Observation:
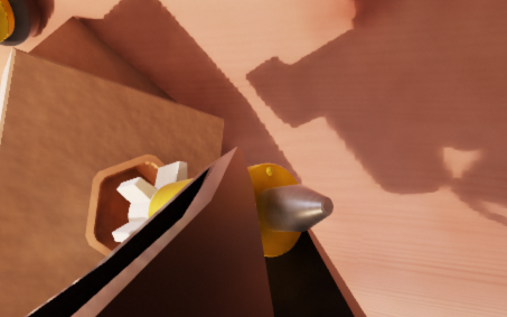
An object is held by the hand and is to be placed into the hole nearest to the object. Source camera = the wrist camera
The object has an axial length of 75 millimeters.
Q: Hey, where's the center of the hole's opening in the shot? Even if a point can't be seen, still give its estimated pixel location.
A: [144, 213]
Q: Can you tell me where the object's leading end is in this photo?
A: [156, 215]
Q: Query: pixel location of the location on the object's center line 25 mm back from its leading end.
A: [190, 214]
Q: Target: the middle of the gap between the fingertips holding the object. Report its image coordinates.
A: [257, 182]
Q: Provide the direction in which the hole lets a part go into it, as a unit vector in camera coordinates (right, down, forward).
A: [-0.59, 0.03, 0.81]
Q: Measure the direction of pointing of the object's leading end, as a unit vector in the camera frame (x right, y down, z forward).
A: [-0.52, 0.08, 0.85]
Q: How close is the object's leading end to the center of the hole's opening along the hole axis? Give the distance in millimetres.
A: 11 mm
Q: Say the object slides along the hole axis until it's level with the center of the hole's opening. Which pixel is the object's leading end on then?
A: [143, 215]
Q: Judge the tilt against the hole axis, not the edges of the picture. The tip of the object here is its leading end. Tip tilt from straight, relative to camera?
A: 5° away from the camera.
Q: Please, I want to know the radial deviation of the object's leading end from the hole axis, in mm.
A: 1
